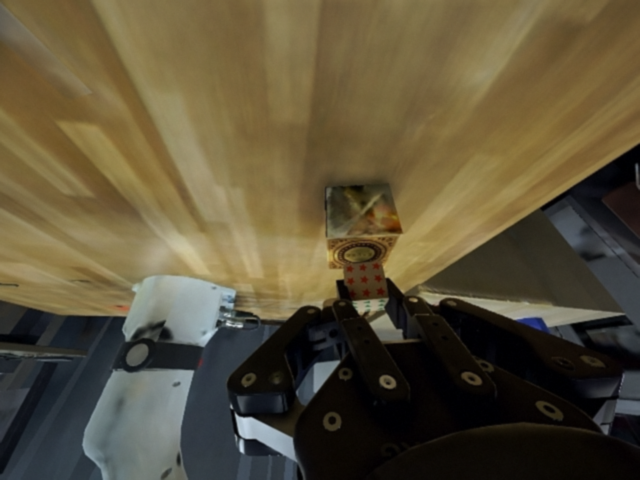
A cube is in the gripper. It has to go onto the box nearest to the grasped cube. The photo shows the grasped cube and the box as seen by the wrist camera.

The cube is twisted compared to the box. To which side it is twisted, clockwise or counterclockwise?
Counterclockwise

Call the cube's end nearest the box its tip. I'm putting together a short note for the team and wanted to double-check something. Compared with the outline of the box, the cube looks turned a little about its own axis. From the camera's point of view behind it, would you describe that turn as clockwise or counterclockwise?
Counterclockwise

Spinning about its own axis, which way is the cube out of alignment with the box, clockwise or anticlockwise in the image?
It's out anticlockwise.

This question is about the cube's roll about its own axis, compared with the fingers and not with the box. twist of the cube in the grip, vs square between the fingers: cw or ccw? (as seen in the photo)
ccw

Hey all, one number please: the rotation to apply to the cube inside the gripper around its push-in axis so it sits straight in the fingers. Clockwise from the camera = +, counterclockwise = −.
8°

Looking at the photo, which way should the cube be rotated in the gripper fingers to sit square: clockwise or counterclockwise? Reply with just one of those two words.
clockwise
